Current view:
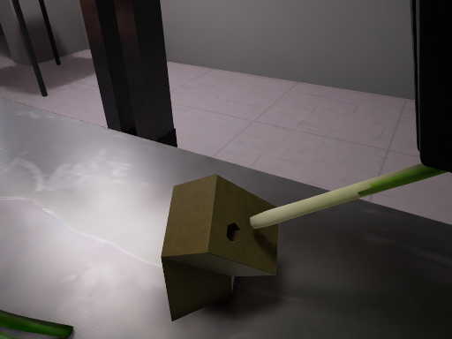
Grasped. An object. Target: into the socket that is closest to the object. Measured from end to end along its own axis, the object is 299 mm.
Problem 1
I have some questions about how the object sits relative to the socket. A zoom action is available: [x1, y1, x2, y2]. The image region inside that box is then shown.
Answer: [200, 150, 320, 270]
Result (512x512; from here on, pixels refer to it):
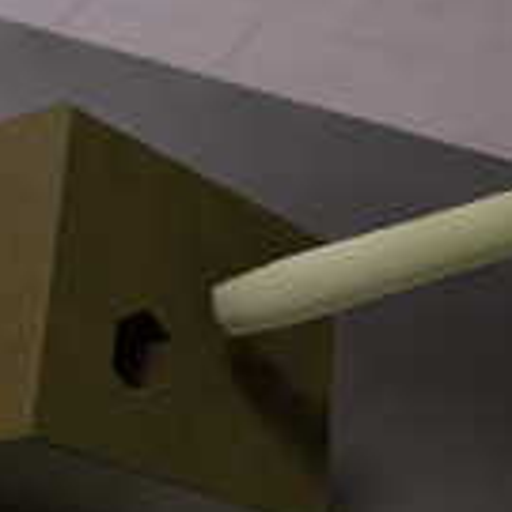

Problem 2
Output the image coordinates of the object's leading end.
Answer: [219, 312]

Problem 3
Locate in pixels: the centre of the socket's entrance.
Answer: [143, 353]

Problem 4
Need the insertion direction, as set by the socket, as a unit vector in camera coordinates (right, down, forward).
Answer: [-0.74, 0.22, 0.64]

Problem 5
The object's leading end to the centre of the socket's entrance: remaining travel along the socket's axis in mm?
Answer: 3.0 mm

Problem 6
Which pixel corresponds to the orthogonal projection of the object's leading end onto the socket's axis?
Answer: [167, 350]

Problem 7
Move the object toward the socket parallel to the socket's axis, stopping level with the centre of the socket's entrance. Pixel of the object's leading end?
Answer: [195, 315]

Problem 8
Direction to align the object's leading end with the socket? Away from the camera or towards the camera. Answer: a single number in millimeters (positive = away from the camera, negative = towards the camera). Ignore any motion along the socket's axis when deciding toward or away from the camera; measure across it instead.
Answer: -8.7

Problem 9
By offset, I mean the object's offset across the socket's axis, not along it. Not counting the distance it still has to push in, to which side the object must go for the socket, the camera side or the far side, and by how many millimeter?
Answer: To the camera side, 8.7 mm.

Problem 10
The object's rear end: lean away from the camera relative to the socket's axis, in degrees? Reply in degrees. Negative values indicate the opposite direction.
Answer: 7

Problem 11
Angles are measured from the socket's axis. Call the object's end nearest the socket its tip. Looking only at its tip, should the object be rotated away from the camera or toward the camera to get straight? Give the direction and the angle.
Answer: Away from the camera, 7°

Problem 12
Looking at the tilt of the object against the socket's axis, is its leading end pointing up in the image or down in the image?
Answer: Down

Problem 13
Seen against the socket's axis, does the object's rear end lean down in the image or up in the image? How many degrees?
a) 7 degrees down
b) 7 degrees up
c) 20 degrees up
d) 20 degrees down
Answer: b

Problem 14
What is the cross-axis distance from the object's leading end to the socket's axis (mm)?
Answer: 9.2 mm
